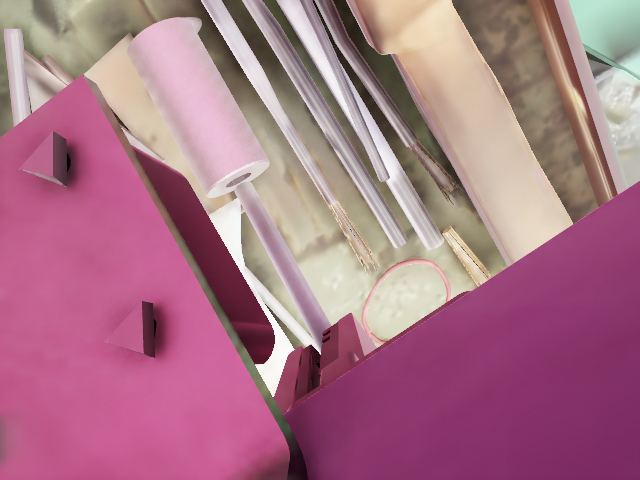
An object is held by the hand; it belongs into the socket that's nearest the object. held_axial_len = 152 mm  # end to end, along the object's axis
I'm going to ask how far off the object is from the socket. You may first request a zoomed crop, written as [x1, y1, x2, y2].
[170, 140, 300, 270]
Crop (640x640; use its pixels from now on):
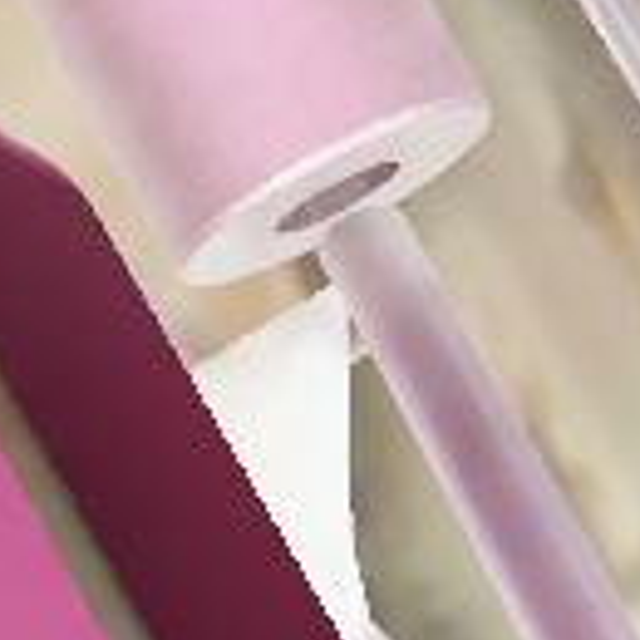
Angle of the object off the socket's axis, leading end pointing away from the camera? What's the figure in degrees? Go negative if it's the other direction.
22.7
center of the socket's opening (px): (338, 197)
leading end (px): (361, 236)
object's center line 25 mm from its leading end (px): (579, 625)
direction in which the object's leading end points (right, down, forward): [-0.46, -0.77, 0.44]
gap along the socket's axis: 3 mm
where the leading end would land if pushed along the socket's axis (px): (337, 193)
